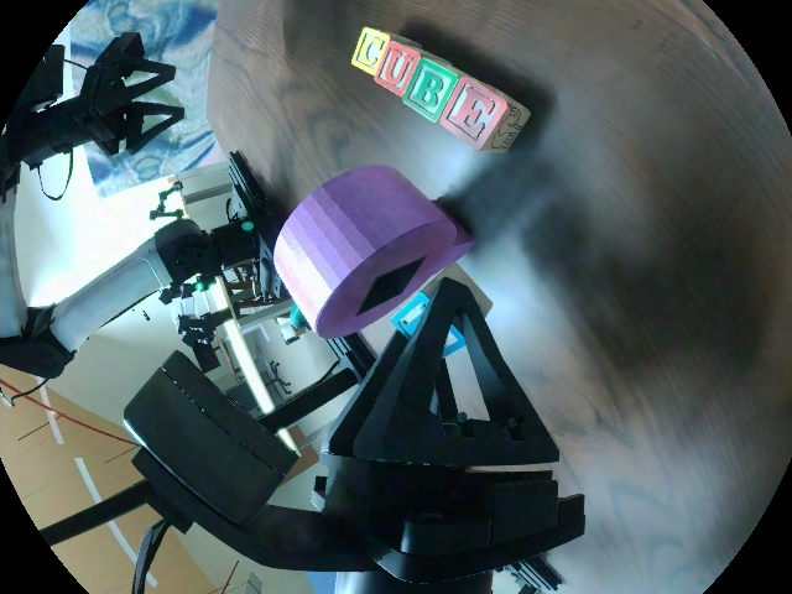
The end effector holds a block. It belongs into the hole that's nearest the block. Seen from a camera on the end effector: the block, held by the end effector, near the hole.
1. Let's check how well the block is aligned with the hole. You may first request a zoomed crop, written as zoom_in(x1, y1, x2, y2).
zoom_in(330, 180, 500, 350)
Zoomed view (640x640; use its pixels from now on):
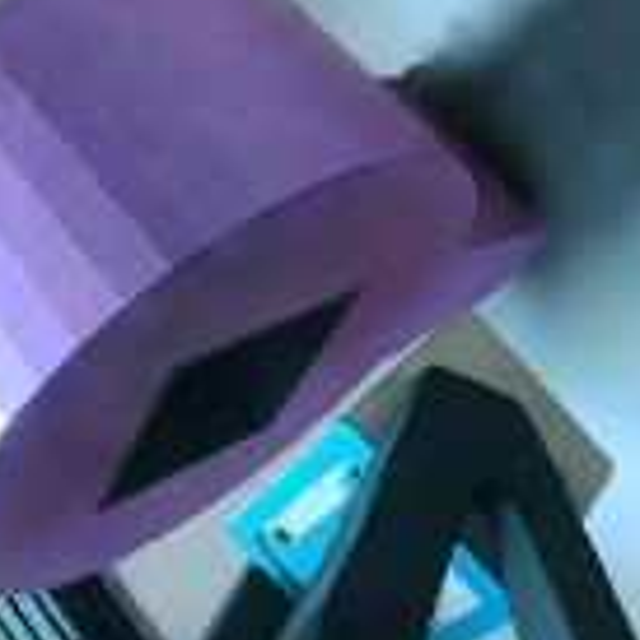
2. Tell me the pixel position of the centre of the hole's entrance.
[228, 401]
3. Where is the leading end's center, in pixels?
[343, 414]
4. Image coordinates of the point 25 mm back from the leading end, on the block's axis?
[477, 559]
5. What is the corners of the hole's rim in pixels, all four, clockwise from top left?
[176, 370], [354, 295], [266, 424], [106, 505]
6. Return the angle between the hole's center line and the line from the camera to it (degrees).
73°
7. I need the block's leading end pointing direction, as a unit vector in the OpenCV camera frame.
[-0.68, -0.73, 0.05]
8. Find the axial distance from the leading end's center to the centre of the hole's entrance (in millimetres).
12.5 mm
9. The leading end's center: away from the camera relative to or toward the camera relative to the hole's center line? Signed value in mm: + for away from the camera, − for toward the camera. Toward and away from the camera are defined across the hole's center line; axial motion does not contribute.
-5.5
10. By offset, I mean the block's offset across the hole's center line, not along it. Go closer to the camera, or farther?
Farther.
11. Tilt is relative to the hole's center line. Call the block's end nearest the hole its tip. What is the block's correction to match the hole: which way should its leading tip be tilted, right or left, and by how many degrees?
Right, 4 degrees
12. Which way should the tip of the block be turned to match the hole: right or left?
Right
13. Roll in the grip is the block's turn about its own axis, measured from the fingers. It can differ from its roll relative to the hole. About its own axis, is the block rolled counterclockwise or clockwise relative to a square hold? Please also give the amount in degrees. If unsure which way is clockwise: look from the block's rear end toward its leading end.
Clockwise, 1°
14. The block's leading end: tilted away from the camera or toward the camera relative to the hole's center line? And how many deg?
Toward, 12°
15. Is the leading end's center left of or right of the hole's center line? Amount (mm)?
Right, 10.4 mm
